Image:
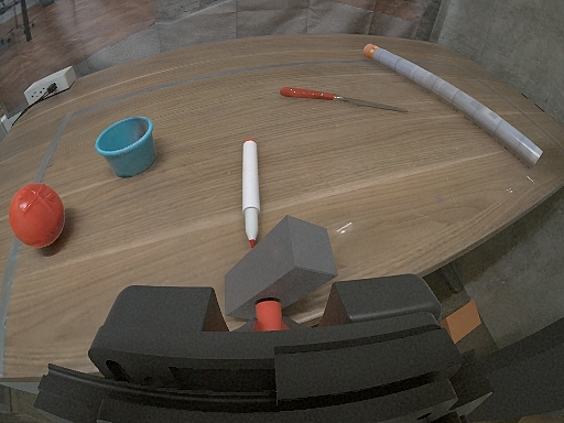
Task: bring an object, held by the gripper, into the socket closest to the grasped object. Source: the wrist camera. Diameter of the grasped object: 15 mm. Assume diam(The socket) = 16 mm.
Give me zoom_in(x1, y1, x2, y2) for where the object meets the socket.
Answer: zoom_in(180, 250, 300, 370)
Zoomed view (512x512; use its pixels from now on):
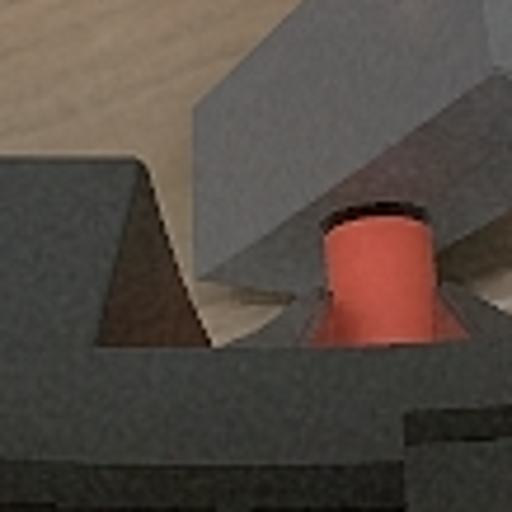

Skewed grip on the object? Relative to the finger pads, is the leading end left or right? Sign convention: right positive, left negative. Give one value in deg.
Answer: -2

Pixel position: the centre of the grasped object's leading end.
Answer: (377, 234)

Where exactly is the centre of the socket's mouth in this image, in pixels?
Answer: (376, 222)

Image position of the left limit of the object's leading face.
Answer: (325, 238)

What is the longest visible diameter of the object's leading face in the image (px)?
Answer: 105 px

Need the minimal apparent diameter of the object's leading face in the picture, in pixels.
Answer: 34 px

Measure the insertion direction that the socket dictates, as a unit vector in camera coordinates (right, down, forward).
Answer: [-0.11, -0.77, 0.63]

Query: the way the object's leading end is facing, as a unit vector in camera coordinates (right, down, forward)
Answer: [-0.10, -0.77, 0.63]

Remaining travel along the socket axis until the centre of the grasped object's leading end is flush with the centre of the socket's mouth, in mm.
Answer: 2.2 mm

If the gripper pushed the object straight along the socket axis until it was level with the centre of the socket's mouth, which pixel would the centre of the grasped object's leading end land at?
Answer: (376, 220)

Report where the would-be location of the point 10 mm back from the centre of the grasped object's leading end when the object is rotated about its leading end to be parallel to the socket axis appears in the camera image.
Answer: (384, 299)

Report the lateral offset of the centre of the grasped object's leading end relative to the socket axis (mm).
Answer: 0.9 mm
